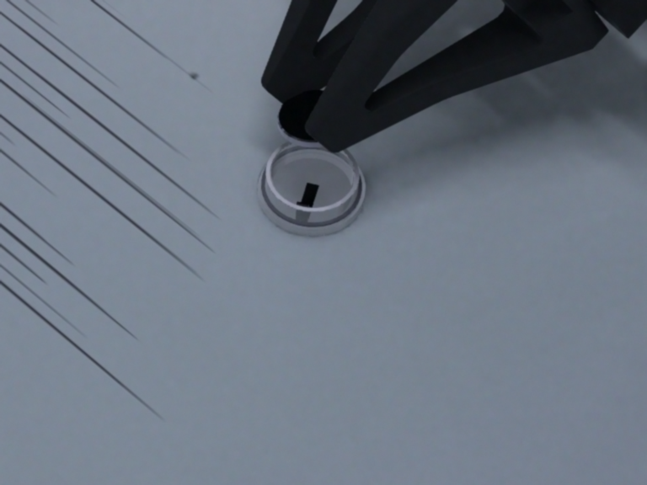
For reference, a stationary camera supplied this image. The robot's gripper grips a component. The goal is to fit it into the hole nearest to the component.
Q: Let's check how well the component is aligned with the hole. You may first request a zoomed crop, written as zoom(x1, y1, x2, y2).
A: zoom(230, 60, 400, 230)
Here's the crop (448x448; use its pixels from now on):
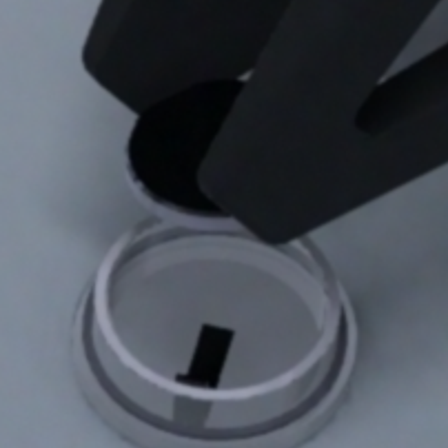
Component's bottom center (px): (225, 168)
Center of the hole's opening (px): (217, 299)
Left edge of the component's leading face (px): (126, 168)
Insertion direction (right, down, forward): [-0.05, 0.58, 0.81]
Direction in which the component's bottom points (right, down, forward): [0.06, 0.69, 0.72]
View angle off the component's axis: 46 degrees
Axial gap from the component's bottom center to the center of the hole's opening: 21.8 mm
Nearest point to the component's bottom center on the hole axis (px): (227, 169)

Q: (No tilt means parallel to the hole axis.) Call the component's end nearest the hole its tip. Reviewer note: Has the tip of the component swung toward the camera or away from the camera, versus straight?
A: The tip has swung 8° toward the camera.

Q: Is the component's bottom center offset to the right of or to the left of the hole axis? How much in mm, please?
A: Left, 0.2 mm
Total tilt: 10 degrees
